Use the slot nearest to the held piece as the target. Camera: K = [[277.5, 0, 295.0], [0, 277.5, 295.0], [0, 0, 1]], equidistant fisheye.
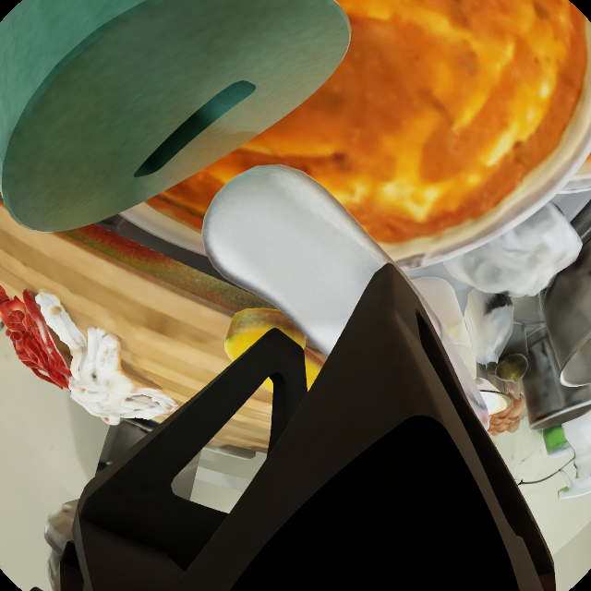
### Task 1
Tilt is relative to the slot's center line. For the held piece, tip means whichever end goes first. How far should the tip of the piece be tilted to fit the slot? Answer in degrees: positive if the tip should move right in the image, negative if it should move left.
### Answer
+13°
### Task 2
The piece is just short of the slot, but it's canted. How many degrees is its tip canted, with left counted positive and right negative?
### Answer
+13°
